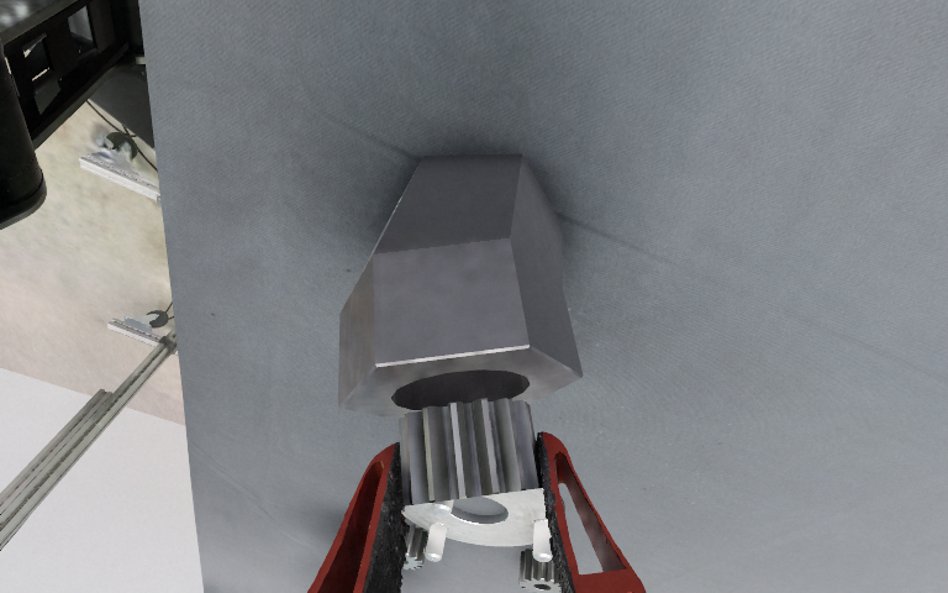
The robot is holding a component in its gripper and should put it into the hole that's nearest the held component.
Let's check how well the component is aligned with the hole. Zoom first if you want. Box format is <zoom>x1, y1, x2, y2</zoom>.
<zoom>300, 310, 570, 580</zoom>
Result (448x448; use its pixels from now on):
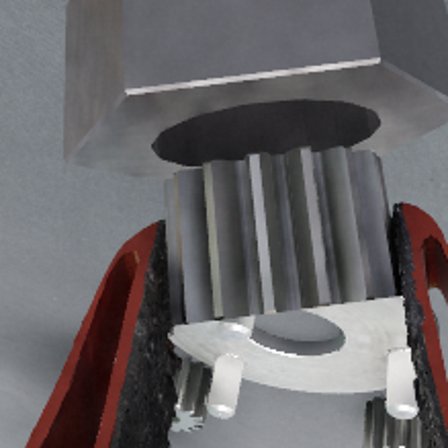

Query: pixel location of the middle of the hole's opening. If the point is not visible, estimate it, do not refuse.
(267, 138)

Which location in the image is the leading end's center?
(272, 170)

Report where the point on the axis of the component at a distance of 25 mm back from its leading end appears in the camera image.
(288, 308)

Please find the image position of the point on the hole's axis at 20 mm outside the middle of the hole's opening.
(279, 247)

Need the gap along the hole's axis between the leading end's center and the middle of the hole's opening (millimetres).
4.5 mm

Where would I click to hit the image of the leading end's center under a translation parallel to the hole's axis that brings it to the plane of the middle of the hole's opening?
(270, 147)

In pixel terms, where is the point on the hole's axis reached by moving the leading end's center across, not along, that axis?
(270, 162)

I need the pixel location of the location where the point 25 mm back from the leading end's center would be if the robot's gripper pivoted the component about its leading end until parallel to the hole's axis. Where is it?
(287, 308)

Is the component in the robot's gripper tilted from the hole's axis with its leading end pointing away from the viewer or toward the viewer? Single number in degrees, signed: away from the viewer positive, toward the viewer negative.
-4

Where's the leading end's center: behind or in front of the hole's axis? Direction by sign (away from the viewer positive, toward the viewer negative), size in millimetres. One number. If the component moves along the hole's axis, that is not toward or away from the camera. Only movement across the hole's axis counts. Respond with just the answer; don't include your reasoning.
+6.8

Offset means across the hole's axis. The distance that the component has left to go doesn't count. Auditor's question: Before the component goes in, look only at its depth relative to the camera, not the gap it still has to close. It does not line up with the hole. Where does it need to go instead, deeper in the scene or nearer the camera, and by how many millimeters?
Nearer the camera, 6.8 mm
